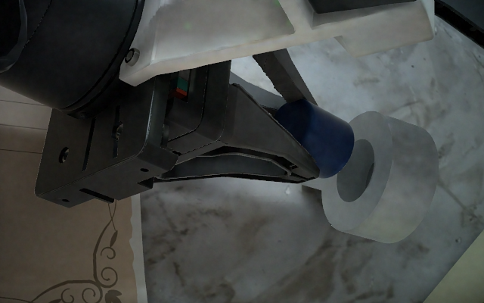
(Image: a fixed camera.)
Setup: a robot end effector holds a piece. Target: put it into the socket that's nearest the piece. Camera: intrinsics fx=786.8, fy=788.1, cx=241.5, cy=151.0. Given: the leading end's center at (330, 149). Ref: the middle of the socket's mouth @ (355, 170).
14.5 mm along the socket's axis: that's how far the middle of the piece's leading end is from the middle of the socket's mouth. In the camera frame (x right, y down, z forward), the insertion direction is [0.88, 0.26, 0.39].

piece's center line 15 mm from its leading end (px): (305, 136)
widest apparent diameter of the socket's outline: 65 px
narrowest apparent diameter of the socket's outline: 34 px
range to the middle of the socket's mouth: 33.6 cm
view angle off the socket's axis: 59°
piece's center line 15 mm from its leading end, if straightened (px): (299, 139)
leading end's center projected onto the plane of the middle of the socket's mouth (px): (359, 158)
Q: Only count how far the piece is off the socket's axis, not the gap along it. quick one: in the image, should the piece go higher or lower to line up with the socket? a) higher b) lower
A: b
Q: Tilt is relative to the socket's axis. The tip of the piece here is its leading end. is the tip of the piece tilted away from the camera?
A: yes
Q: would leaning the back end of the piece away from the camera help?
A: yes
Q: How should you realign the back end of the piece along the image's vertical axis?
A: Tilt it down
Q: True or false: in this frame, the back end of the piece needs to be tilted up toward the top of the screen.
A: False
